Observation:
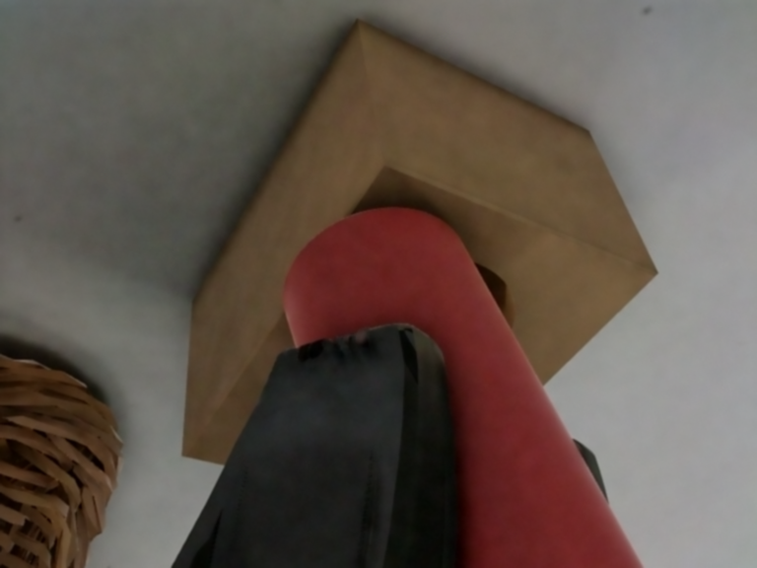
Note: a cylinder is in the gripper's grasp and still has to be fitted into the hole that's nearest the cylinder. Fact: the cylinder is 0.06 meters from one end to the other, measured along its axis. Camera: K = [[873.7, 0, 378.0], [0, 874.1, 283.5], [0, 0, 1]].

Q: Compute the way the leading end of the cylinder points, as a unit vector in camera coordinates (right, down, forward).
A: [-0.26, -0.65, 0.72]
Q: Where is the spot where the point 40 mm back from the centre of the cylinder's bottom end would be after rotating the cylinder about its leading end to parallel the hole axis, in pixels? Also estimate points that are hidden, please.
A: [411, 519]
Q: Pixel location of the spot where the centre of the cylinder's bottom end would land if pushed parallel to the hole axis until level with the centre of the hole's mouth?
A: [373, 265]
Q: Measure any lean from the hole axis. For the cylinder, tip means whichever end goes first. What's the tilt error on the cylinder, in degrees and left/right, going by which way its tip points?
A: 9° left
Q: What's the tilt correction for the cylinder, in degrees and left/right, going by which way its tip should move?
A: 9° right
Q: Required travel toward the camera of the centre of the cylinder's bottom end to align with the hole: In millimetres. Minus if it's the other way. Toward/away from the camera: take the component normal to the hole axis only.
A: -14.8
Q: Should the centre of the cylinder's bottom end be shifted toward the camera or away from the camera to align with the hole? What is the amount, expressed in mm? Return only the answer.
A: Away, 14.8 mm
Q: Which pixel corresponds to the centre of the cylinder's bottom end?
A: [376, 283]
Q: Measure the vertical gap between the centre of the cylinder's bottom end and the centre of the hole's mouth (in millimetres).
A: 4.0 mm
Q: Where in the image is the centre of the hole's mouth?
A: [425, 323]
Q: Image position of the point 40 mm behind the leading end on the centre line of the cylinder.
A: [463, 505]
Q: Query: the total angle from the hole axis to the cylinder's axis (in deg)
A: 9°
